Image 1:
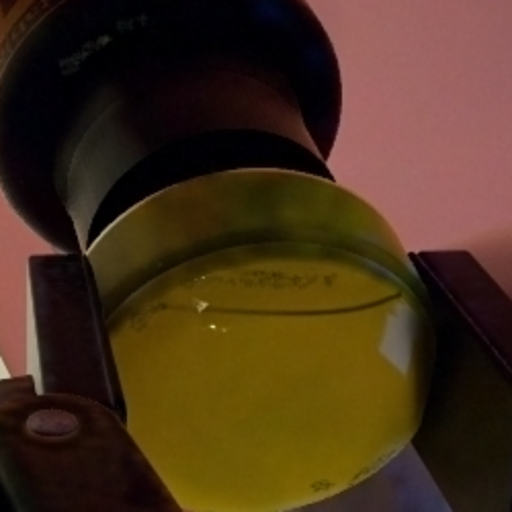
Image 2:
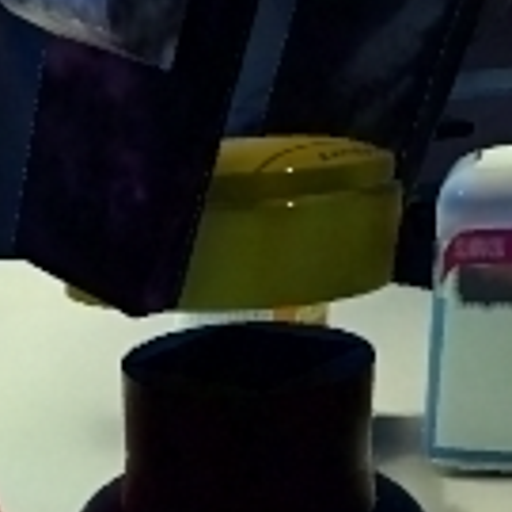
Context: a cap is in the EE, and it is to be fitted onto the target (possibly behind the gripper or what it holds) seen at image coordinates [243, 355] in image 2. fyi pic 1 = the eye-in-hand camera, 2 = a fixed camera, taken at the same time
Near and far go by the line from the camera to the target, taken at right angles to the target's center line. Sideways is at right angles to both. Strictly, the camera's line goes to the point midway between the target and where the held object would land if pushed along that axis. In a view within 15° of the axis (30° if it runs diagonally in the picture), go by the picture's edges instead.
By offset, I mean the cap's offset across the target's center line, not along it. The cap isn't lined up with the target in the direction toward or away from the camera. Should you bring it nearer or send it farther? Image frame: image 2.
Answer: Nearer

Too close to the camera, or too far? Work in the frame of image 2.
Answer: Too far.

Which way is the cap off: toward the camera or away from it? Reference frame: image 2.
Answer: Away from the camera, 1.4 mm.

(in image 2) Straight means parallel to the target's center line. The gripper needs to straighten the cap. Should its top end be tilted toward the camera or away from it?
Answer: toward

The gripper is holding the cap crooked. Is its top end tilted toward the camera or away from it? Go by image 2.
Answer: away

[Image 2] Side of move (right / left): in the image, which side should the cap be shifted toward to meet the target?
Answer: Right

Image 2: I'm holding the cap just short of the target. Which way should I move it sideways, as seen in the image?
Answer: Right.
